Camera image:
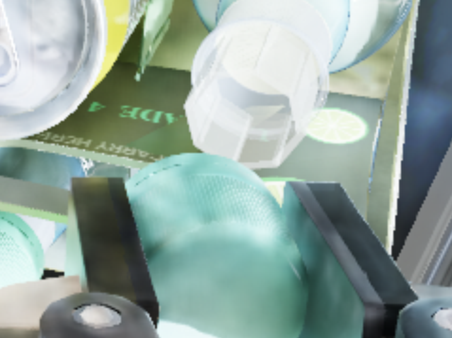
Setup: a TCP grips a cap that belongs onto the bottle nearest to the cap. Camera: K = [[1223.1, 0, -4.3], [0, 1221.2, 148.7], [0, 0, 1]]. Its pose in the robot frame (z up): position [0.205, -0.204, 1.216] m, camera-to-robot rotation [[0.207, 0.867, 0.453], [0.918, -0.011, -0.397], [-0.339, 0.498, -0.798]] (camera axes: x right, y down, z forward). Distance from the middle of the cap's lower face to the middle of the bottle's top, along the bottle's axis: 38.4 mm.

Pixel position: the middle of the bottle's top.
[244, 120]
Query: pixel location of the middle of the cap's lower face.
[190, 230]
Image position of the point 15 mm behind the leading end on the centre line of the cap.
[207, 284]
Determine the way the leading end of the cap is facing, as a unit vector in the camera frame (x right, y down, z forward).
[-0.01, -0.42, 0.91]
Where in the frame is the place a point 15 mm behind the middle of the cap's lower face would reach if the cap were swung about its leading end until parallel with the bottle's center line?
[166, 291]
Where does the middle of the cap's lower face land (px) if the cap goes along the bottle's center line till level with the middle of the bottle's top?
[238, 105]
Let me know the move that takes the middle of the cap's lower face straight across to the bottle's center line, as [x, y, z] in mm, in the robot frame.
[2.9, 0.6, 0.0]
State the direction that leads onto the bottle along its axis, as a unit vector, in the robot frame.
[0.00, 0.00, -1.00]
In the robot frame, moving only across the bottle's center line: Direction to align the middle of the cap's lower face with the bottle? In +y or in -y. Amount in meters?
0.0006 m +y
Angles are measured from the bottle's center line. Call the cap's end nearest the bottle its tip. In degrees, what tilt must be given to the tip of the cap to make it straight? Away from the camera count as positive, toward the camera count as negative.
-11°
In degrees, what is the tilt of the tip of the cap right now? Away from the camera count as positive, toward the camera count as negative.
+11°
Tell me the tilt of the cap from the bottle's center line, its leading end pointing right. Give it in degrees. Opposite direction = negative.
-18
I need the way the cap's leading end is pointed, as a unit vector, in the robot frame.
[0.04, -0.36, -0.93]
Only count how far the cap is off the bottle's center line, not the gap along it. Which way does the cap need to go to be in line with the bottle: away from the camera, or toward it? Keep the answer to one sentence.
It needs to go away from the camera.
